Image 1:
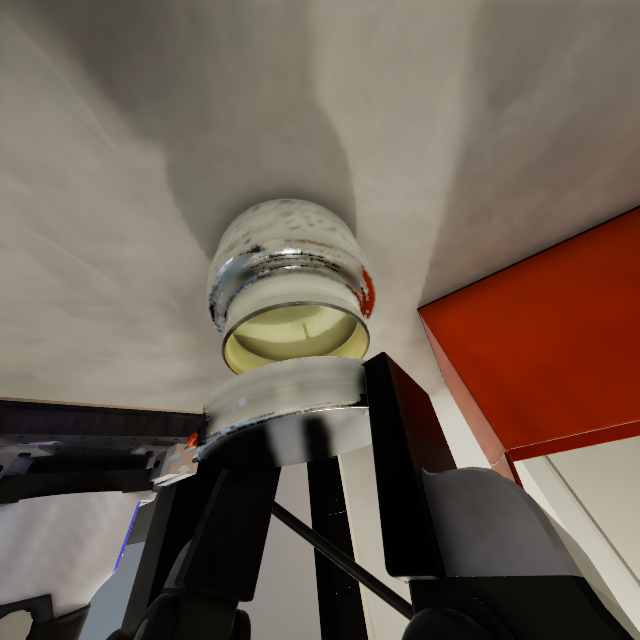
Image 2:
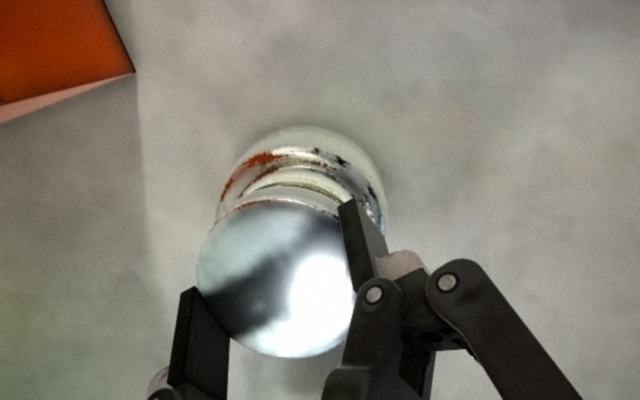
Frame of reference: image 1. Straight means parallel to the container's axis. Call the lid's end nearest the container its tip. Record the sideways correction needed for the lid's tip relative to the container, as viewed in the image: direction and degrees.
Right, 2°
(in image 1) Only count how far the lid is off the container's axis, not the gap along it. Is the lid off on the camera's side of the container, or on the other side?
the other side
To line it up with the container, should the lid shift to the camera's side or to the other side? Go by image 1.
the camera's side
